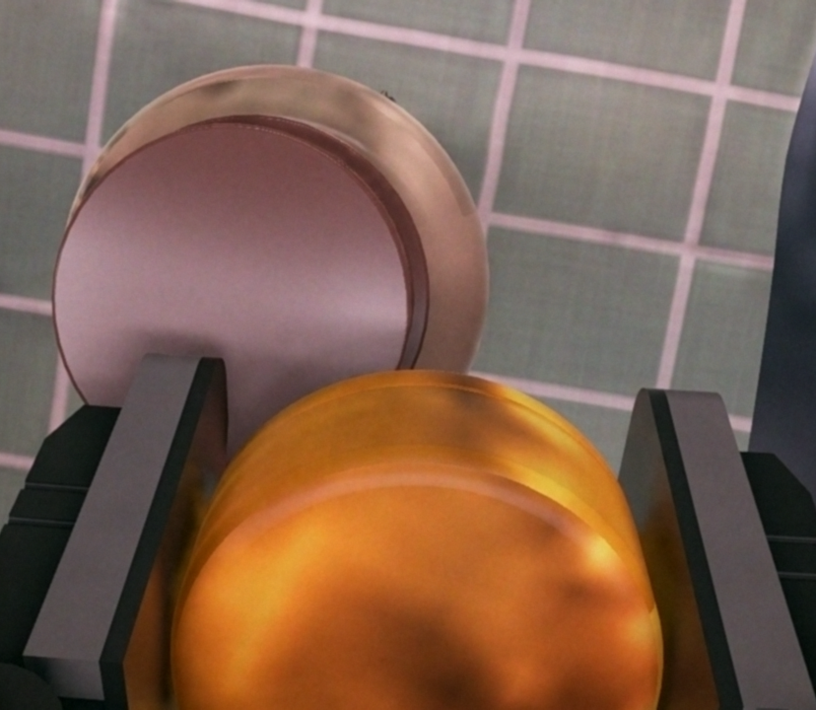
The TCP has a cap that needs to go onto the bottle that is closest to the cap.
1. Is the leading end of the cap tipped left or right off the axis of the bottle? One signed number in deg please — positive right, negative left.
1
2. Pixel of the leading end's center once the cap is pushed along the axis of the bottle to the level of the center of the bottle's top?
[418, 546]
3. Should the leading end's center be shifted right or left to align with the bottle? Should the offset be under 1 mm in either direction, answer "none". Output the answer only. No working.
left
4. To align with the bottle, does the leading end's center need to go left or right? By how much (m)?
0.018 m left
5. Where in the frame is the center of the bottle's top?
[230, 307]
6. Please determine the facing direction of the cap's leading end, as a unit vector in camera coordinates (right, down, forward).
[0.02, -0.36, 0.93]
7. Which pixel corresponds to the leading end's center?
[418, 571]
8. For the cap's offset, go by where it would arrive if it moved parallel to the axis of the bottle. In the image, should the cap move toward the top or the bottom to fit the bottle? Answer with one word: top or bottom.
top
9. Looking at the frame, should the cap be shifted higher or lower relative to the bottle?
Higher
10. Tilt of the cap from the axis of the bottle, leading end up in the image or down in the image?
up
